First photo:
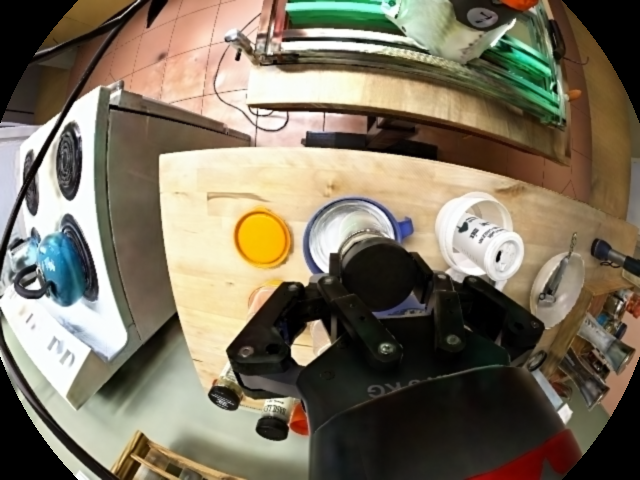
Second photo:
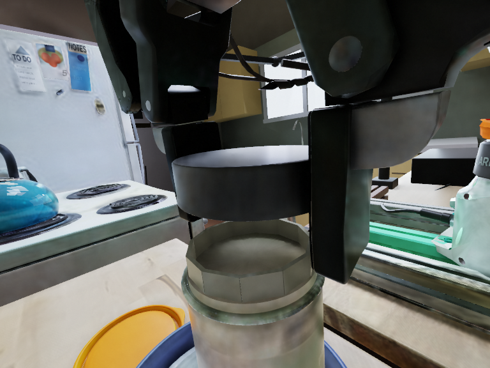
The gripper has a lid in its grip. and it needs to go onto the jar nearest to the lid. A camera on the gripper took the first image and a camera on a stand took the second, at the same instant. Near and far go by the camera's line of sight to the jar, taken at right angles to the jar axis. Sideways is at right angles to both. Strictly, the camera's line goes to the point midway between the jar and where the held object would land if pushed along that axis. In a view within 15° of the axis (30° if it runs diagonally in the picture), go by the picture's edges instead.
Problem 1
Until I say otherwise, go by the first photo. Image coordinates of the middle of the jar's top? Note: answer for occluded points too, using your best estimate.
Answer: (369, 264)
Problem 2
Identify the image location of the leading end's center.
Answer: (376, 271)
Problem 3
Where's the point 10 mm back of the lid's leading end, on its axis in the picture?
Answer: (379, 278)
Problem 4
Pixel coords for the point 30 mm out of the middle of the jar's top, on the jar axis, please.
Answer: (374, 282)
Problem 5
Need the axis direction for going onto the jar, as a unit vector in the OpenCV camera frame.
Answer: [0.09, -0.28, 0.96]
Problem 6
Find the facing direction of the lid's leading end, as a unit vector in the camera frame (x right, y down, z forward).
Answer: [0.04, -0.30, 0.95]
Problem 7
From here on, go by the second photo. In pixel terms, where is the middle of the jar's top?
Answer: (249, 238)
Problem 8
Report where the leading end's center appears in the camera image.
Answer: (255, 190)
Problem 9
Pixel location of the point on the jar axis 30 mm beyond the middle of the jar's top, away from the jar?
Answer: (240, 153)
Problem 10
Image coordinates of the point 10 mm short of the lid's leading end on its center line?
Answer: (253, 160)
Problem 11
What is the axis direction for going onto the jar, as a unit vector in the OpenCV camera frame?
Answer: [0.10, 0.98, 0.20]
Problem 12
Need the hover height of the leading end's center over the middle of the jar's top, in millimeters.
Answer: 17.4 mm
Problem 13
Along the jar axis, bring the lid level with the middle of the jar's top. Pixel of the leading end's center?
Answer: (259, 238)
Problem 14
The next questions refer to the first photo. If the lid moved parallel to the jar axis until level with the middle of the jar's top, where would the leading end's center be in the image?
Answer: (373, 262)
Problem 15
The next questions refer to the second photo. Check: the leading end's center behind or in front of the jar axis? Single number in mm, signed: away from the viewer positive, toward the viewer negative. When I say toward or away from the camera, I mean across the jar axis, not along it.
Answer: -1.0
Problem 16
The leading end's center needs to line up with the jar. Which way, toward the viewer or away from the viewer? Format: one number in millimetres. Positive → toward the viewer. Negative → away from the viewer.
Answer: -1.0
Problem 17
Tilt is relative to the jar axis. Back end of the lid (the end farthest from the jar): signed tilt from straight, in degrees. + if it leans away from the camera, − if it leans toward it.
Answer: -3°
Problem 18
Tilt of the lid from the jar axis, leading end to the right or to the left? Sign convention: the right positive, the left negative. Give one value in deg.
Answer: -1
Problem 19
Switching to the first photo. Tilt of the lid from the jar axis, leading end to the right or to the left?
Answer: left
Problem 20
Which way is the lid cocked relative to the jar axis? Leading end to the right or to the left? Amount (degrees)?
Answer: left, 2°
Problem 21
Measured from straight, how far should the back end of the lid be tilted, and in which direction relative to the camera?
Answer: 2°, toward the camera
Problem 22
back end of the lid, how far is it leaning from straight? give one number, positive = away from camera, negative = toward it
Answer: +2°
